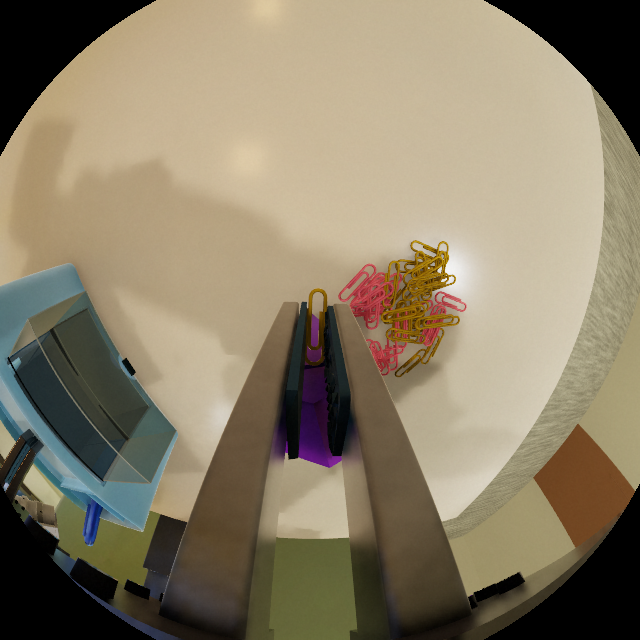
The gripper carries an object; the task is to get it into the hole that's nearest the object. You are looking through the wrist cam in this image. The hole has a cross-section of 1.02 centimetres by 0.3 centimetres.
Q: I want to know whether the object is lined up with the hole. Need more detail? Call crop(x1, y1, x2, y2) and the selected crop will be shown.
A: crop(240, 290, 360, 410)
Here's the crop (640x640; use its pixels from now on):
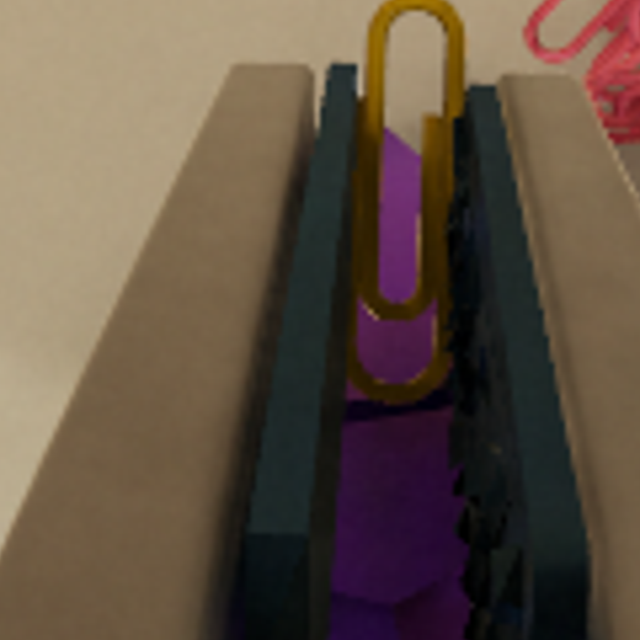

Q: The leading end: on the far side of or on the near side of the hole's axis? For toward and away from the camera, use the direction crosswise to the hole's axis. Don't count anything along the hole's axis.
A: Near side

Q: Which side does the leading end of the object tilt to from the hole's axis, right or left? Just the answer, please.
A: Left

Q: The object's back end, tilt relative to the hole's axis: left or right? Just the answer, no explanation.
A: Right

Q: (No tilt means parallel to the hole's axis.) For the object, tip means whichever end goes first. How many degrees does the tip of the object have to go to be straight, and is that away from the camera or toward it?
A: 19°, away from the camera

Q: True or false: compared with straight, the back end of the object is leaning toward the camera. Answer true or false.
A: false

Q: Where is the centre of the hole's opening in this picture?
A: [386, 406]

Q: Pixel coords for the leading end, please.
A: [392, 404]

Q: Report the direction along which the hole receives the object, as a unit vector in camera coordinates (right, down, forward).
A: [0.16, 0.91, 0.37]

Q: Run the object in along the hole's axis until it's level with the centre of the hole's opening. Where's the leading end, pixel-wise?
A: [396, 419]
